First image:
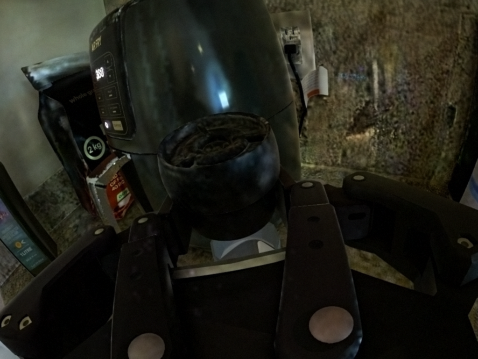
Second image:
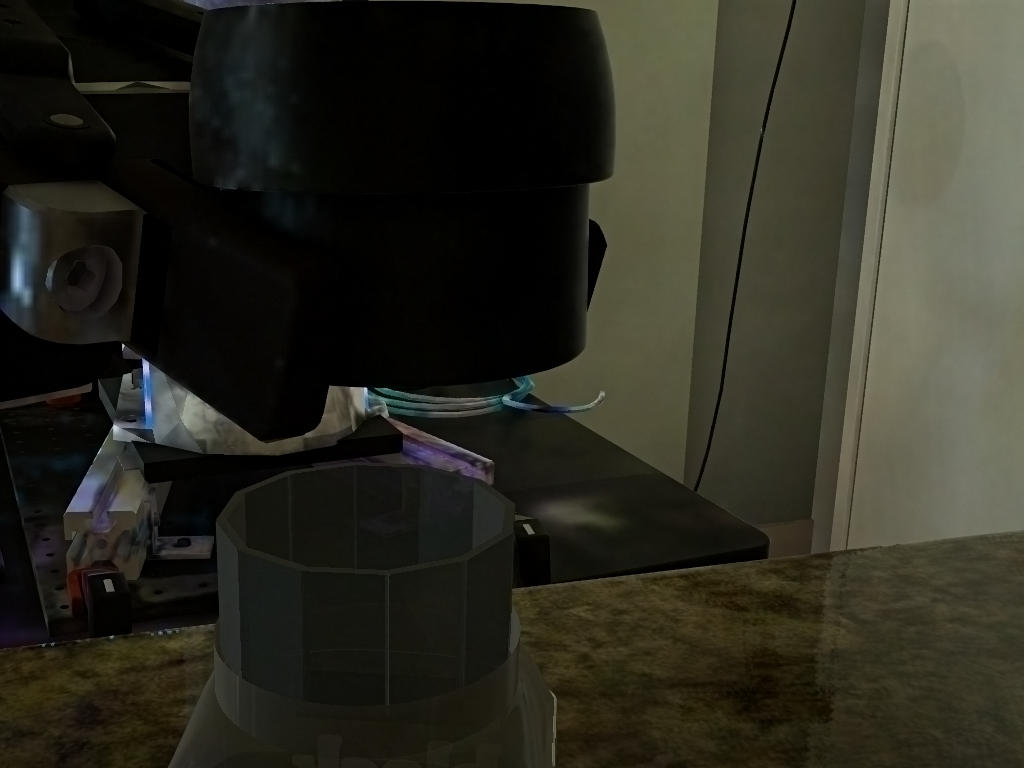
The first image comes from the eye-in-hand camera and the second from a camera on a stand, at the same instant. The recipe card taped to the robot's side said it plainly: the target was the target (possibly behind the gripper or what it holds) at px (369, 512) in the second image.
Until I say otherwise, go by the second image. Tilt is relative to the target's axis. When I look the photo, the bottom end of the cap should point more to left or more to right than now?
left
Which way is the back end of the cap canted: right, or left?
It's canted left.
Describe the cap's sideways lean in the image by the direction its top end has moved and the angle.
Left, 2°
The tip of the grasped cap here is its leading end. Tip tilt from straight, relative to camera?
3° toward the camera.
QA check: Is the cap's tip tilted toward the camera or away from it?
The tip is tilted 3° toward the camera.
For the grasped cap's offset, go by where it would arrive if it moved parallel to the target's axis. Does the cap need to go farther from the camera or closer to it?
Farther from the camera, by 1 mm.
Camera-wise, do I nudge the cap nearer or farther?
farther
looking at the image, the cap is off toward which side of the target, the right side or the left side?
the right side
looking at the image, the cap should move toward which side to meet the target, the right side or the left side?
the left side
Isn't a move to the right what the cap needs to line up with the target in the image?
No
